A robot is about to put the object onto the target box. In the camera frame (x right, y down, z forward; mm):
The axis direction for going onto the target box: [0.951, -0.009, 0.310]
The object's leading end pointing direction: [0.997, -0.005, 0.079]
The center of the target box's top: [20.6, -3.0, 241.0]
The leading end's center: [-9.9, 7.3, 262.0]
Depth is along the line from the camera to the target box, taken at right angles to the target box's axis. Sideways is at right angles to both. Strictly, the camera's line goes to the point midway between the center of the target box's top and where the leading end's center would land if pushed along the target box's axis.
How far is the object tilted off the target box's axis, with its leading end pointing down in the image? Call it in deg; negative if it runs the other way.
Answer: 0
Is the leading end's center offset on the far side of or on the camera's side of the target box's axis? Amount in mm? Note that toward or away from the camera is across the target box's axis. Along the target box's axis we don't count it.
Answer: Far side, 29.5 mm
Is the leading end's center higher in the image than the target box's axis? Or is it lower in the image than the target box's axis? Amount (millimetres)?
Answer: Lower, 9.8 mm
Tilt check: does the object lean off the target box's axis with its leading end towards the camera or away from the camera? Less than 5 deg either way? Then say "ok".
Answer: Towards
